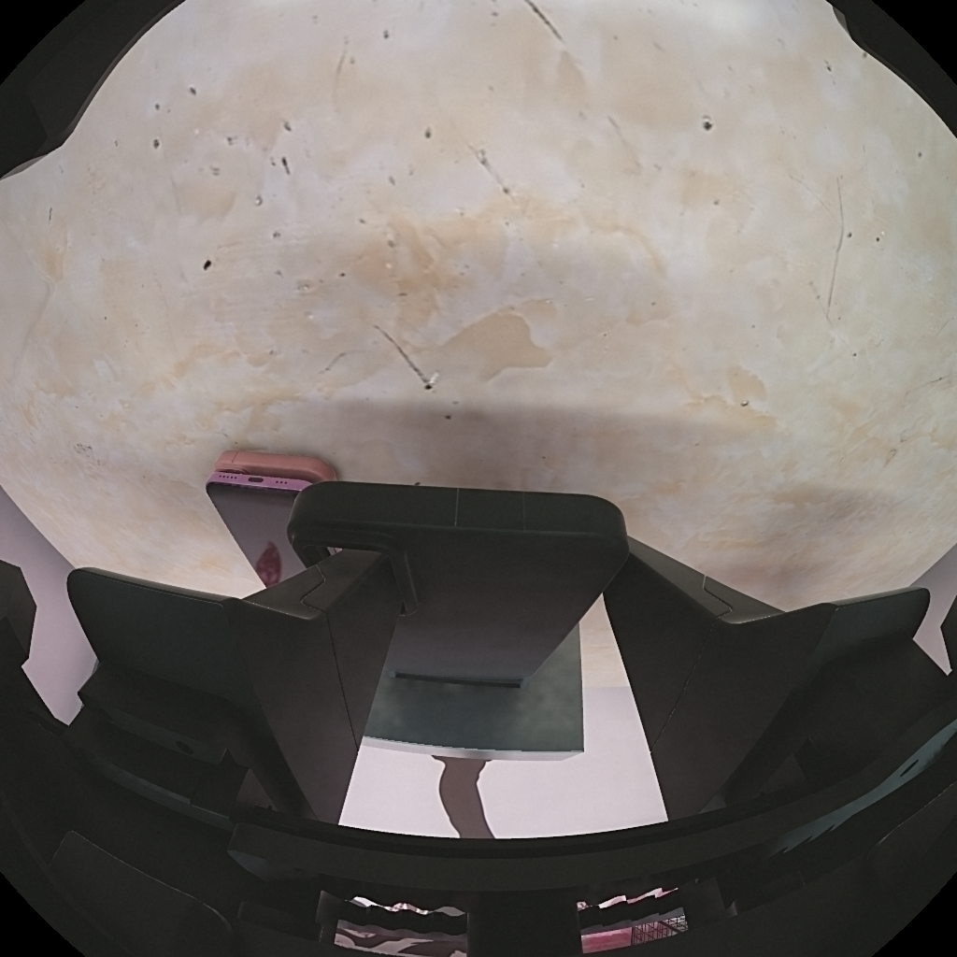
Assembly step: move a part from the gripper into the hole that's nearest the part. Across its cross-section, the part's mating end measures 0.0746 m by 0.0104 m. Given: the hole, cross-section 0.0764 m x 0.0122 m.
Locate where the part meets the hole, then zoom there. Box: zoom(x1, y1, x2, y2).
zoom(270, 340, 710, 780)
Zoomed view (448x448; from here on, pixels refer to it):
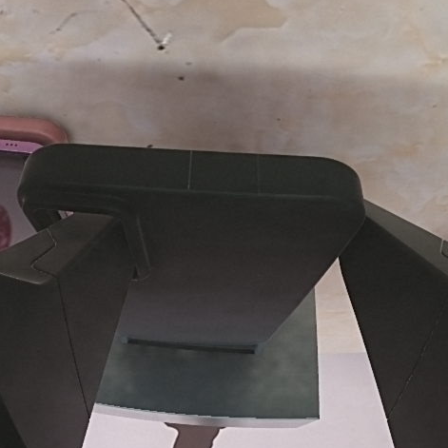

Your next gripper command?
Tilt the part's tail end 5.4° to the far side, pivoting on its leading end. Then push it straight in.

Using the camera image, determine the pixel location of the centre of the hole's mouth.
[191, 339]

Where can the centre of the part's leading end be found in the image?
[190, 333]

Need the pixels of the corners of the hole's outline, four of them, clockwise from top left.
[120, 320], [264, 332], [264, 354], [116, 341]

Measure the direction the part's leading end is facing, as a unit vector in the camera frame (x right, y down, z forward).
[-0.04, 0.60, 0.80]

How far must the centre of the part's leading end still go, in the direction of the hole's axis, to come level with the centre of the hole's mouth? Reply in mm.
12 mm

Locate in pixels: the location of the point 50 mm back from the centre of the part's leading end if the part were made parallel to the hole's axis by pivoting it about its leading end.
[192, 297]

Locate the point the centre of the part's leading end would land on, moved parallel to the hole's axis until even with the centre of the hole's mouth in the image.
[190, 339]
